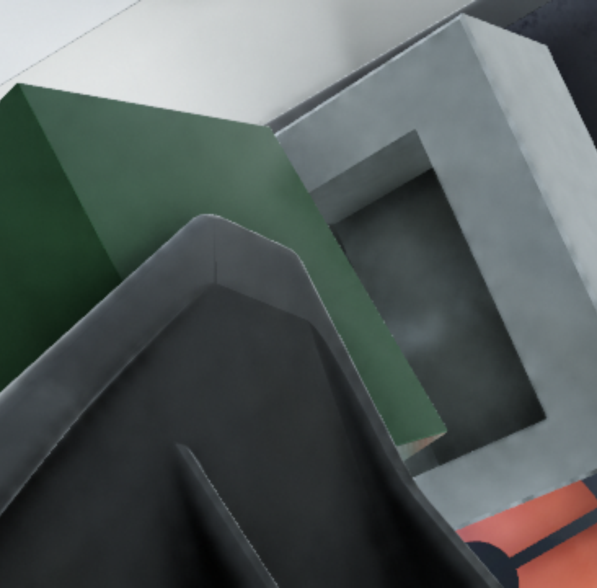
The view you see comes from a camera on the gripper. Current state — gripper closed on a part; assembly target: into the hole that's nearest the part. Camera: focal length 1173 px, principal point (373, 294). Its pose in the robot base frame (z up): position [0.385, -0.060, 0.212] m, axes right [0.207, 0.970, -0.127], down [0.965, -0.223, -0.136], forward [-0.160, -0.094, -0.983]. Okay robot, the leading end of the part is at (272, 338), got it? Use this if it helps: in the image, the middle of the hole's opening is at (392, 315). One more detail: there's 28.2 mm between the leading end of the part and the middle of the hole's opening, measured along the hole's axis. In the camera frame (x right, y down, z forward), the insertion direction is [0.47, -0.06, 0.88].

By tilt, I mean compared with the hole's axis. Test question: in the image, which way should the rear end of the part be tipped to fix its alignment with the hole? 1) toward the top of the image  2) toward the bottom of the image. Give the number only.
2
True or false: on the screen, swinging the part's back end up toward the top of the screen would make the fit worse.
True
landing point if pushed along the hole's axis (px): (389, 319)
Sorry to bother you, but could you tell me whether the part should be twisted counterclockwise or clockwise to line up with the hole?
Clockwise
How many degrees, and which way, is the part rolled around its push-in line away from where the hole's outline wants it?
9° counterclockwise.
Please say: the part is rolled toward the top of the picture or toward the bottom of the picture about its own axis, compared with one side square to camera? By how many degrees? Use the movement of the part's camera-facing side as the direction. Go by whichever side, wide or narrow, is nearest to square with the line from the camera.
up, 28°
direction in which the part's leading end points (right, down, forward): [0.49, -0.02, 0.87]
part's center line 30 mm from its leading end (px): (77, 357)
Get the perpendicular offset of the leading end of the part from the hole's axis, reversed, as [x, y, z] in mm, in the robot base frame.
[-0.3, 0.5, 0.2]
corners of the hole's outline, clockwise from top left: (255, 224), (415, 128), (547, 418), (370, 496)
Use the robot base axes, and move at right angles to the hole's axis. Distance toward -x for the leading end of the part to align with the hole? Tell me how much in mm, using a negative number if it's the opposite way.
0.3
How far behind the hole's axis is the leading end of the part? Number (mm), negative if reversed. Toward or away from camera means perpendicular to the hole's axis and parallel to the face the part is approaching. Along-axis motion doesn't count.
0.5
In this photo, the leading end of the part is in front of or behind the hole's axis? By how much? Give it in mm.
behind, 0.5 mm
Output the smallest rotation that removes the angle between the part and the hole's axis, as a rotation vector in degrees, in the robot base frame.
[-1, 2, 1]
